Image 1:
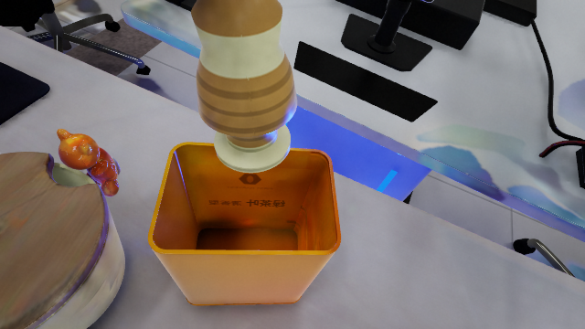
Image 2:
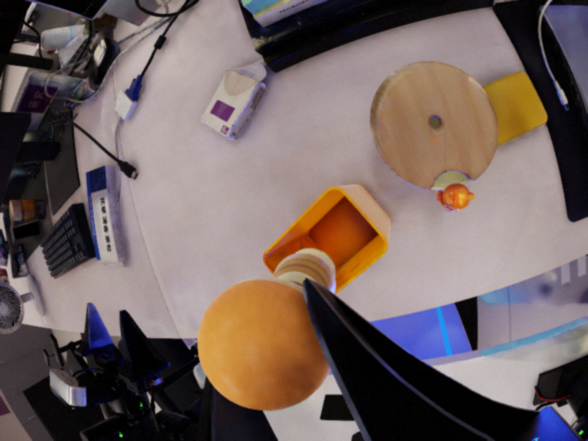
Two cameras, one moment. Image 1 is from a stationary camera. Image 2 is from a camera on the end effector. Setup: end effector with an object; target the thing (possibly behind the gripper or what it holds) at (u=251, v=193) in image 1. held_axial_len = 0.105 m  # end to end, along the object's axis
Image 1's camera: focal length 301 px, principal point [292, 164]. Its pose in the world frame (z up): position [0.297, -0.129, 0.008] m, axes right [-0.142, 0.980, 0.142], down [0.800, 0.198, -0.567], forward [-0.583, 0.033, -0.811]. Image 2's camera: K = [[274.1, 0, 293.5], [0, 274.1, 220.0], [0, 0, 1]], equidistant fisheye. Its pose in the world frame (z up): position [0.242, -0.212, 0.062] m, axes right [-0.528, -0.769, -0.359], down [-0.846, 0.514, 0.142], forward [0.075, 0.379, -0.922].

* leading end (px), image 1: [253, 143]
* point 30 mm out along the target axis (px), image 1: [254, 157]
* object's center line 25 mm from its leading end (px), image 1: [247, 92]
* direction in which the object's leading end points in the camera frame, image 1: [-0.02, 0.62, 0.78]
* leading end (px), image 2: [310, 272]
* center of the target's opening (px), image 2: [321, 253]
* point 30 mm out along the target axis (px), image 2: [308, 265]
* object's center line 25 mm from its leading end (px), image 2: [302, 286]
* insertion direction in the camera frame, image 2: [0.36, -0.14, 0.92]
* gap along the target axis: 35 mm
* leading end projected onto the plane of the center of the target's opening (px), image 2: [325, 256]
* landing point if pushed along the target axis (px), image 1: [250, 186]
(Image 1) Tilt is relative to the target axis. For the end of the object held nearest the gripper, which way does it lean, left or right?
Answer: left
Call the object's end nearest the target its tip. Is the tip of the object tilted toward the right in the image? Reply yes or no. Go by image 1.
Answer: yes
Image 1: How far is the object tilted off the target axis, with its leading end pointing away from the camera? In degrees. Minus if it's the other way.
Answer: -3.7
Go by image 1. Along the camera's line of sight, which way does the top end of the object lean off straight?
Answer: Away from the camera
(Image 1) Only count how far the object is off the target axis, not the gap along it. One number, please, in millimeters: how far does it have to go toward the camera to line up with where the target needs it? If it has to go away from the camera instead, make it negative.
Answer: +4 mm
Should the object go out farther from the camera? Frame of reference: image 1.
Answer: No
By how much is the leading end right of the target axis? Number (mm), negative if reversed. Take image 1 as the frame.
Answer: -1
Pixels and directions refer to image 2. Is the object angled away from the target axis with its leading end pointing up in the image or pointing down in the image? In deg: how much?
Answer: 2.1° down
